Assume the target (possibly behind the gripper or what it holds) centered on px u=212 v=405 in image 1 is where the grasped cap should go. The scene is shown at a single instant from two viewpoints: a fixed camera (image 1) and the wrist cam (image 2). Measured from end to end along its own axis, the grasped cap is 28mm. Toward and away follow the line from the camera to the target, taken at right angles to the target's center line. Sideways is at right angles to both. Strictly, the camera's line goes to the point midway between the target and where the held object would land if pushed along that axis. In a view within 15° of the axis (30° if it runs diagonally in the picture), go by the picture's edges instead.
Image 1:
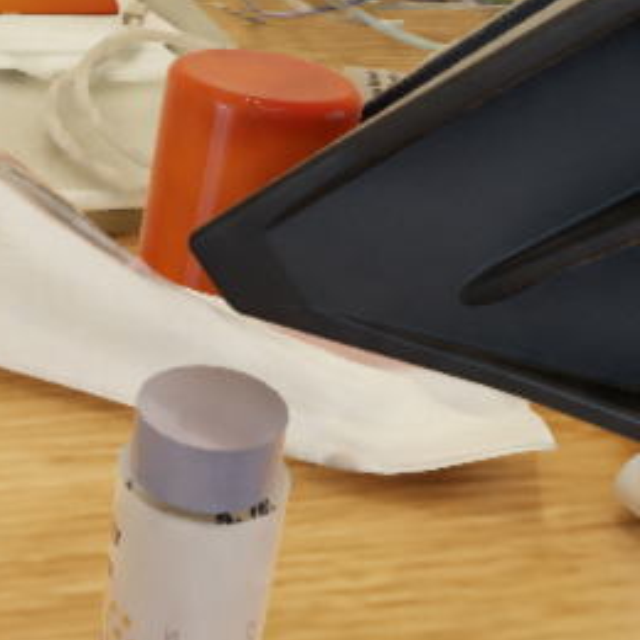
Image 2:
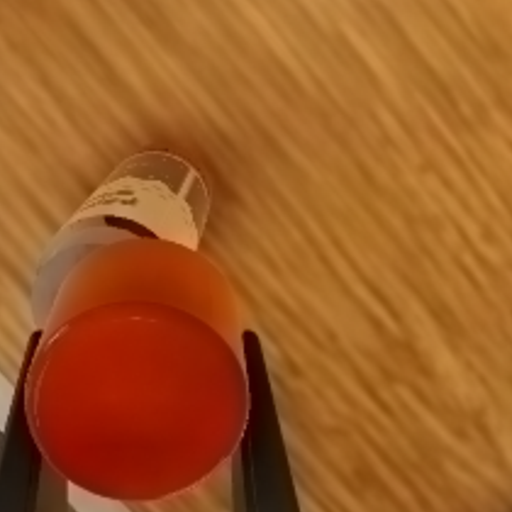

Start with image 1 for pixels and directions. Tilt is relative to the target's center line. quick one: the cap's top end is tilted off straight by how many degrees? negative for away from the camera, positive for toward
-5°
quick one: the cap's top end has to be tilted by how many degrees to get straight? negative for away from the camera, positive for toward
+5°
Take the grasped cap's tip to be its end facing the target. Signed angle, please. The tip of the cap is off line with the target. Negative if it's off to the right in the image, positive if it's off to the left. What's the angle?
2°
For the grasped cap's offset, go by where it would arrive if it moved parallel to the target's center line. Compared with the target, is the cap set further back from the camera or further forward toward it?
Further back
